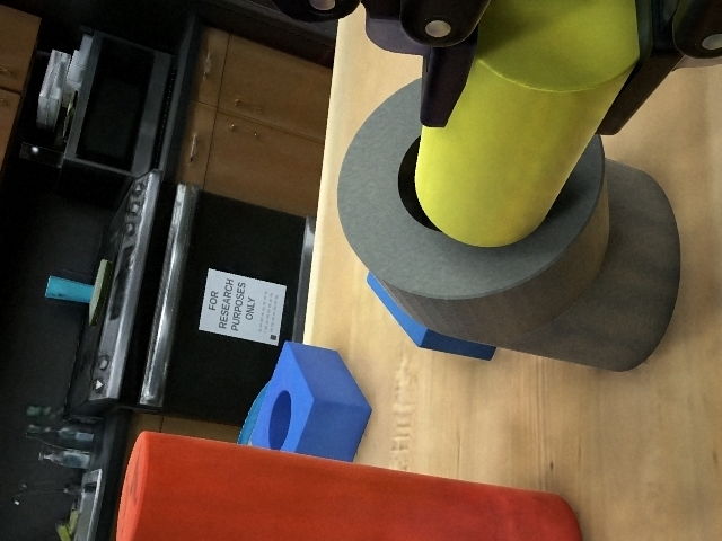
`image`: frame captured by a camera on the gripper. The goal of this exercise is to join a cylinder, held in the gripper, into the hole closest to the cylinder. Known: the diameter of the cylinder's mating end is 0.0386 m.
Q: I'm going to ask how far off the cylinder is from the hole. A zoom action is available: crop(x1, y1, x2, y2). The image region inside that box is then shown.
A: crop(250, 0, 700, 450)
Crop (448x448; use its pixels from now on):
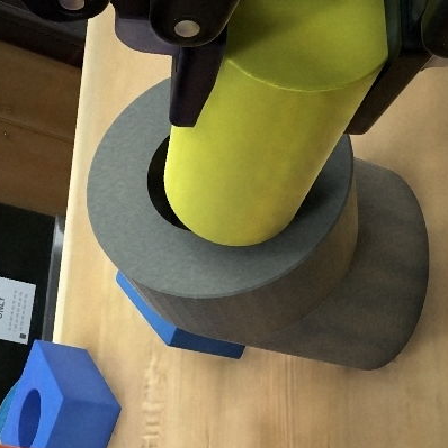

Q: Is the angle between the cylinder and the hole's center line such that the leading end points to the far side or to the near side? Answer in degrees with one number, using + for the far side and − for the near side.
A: 9

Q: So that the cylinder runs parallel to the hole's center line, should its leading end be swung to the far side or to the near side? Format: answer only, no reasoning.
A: Near side

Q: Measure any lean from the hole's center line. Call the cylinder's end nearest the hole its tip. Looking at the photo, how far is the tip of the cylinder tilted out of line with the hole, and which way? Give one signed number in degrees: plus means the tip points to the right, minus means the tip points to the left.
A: -18°

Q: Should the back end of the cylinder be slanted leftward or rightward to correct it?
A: It should be slanted leftward.

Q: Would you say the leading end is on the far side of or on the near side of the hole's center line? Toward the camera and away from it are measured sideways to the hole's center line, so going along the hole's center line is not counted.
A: Near side
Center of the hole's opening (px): (212, 171)
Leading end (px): (232, 182)
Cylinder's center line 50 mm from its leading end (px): (272, 77)
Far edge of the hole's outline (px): (192, 120)
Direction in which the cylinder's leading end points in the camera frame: [-0.02, 0.34, 0.94]
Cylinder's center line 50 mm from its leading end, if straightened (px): (191, 71)
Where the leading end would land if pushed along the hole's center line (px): (237, 195)
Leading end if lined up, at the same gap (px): (206, 158)
